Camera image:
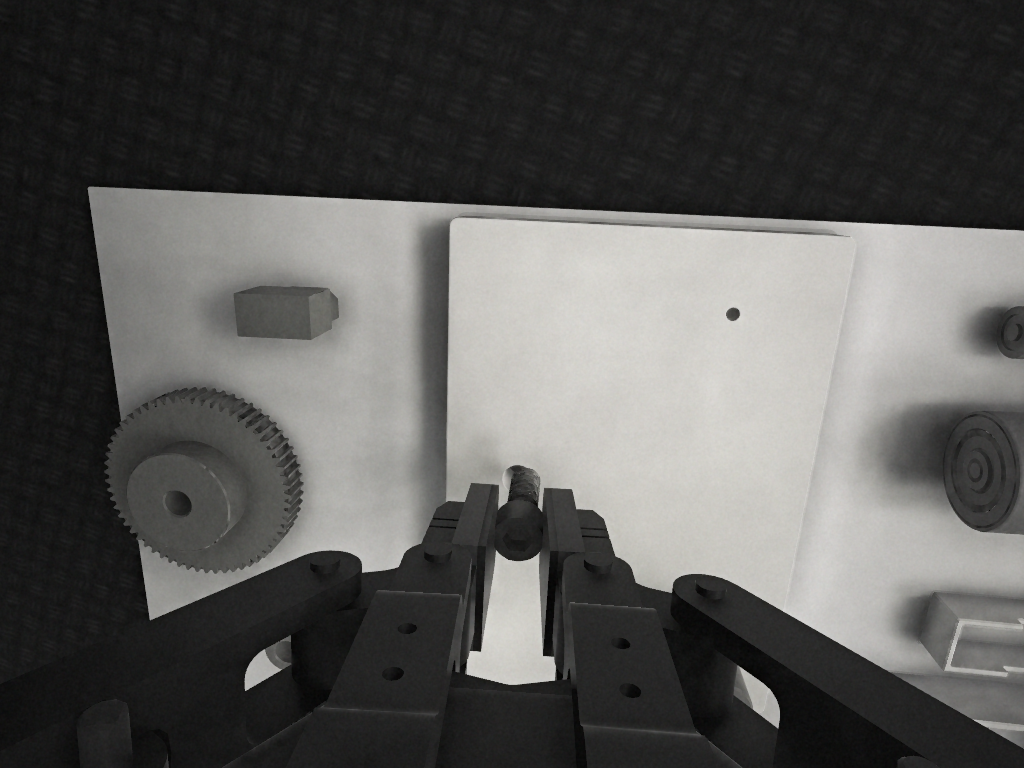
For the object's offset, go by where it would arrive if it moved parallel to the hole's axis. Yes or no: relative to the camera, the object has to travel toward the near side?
No

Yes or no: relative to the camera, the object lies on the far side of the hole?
No

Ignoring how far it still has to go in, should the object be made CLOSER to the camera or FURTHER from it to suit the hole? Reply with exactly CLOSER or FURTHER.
FURTHER

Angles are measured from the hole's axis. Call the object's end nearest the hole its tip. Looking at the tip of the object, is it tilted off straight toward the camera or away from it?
Toward

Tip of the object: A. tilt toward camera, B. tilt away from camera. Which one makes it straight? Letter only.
B

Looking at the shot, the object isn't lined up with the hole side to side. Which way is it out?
Right

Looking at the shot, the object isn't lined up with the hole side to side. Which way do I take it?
Left
